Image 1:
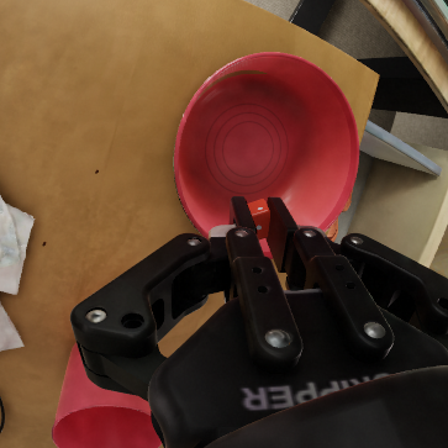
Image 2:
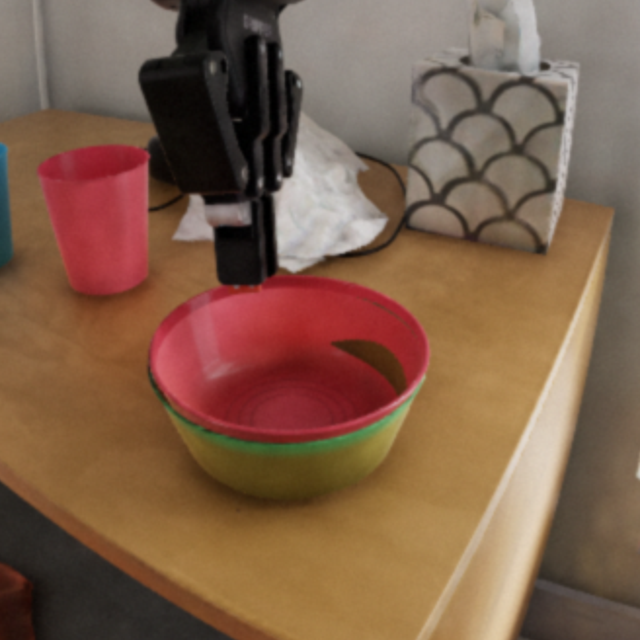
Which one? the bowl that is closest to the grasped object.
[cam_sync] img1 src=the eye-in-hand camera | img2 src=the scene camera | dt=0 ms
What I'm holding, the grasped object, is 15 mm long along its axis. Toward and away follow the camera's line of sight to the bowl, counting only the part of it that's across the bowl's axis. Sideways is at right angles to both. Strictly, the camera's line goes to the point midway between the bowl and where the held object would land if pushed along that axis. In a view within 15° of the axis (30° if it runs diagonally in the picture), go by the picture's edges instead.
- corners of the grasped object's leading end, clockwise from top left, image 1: (236, 206), (263, 197), (271, 221), (244, 230)
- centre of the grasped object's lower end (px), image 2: (244, 290)
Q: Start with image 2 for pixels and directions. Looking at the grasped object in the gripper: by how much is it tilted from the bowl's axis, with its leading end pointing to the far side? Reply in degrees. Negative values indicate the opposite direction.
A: -16
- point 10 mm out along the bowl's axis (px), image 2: (288, 321)
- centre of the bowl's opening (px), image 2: (288, 341)
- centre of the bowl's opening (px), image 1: (280, 160)
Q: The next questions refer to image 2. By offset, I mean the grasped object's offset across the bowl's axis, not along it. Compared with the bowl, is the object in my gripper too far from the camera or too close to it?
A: It's too far from the camera.
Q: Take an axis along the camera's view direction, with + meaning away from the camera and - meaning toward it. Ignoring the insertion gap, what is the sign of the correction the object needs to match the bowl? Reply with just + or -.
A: -
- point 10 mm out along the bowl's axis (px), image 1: (288, 164)
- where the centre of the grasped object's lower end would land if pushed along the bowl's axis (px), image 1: (246, 207)
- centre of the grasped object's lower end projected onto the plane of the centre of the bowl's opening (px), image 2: (246, 310)
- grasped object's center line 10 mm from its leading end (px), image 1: (257, 222)
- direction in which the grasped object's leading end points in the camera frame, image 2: [0.05, 0.99, 0.16]
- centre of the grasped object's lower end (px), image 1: (254, 214)
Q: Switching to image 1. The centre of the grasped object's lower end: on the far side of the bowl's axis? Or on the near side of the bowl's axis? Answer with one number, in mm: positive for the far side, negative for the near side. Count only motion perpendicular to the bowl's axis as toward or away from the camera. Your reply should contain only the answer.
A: -4.8
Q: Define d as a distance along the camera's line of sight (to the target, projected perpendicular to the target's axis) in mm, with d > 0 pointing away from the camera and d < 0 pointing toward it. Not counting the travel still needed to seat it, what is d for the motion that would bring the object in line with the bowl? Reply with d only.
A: 4.8
